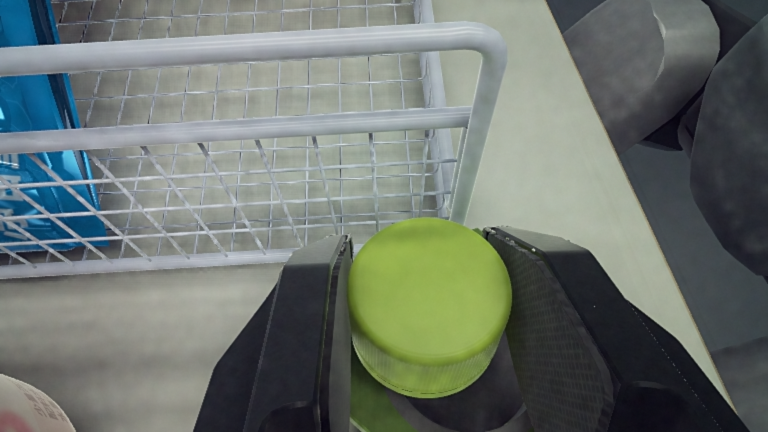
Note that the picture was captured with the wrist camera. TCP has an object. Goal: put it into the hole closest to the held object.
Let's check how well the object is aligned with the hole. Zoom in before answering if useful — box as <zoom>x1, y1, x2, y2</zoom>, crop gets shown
<zoom>230, 52, 610, 432</zoom>
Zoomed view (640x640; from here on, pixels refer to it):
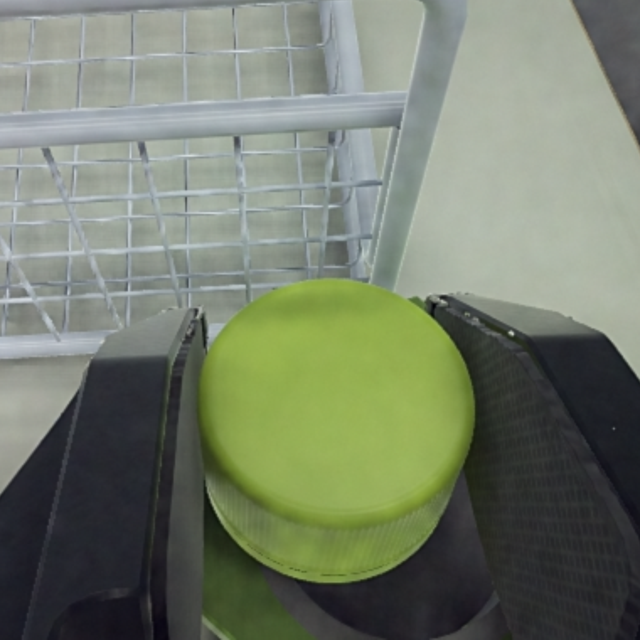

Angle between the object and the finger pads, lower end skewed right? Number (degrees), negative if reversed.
0

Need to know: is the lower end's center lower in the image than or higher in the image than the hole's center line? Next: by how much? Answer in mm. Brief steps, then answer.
Lower end at (326, 458), hole at (398, 501)
Gap along the axis ≈ 5.0 mm
Pushed straight in, it lands at (324, 469)
Its miss has a component of 32.5 px up in the image
Scale that way ≈ 8.08 px/mm
Offset = 32.5 / 8.08 = 4.0 mm
=> Higher, 4.0 mm

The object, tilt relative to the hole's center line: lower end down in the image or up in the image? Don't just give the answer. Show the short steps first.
Lower end at (326, 458)
10 mm back along its center line: (331, 421)
If it were straight, that would be at (330, 433)
The difference has a component of 12.0 px up in the image
At about 8.82 px/mm, that's 12.0 / 8.82 = 1.4 mm
Its tail end leans asin(1.4 / 10) = 8° that way, so its lower end points down in the image
=> Down

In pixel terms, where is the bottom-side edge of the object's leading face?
(332, 584)

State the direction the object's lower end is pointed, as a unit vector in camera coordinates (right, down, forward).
[0.01, 0.58, 0.81]

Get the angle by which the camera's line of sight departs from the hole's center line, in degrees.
15°

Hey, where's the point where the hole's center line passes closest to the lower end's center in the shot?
(403, 491)
